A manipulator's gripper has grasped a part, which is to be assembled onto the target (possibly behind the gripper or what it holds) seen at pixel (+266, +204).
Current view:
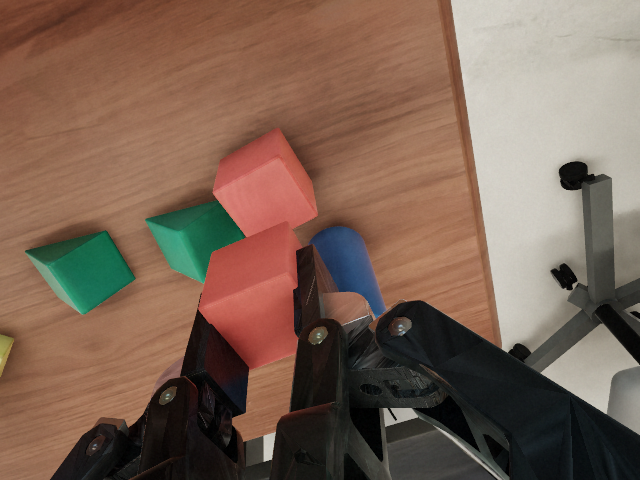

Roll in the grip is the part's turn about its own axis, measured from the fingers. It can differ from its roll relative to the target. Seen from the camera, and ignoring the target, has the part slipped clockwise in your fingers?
Yes
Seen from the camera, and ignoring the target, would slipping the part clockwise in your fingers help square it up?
No
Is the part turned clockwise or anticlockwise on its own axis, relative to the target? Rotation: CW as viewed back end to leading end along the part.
clockwise
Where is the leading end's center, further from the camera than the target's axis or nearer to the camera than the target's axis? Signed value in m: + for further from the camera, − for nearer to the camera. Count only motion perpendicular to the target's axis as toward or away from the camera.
0.0119
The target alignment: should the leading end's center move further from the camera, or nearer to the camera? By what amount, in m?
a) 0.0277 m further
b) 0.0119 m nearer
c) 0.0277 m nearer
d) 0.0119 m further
b
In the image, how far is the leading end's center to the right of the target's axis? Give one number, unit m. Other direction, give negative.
0.0007
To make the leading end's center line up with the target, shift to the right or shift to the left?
left
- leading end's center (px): (268, 267)
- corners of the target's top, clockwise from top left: (210, 192), (279, 154), (319, 216), (255, 249)
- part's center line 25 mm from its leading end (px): (268, 316)
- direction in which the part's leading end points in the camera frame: [-0.09, -0.54, 0.84]
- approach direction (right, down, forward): [-0.10, -0.55, 0.83]
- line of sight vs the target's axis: 29°
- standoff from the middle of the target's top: 0.0236 m
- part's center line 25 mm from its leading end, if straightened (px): (269, 317)
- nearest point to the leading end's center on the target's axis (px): (266, 239)
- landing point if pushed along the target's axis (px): (268, 231)
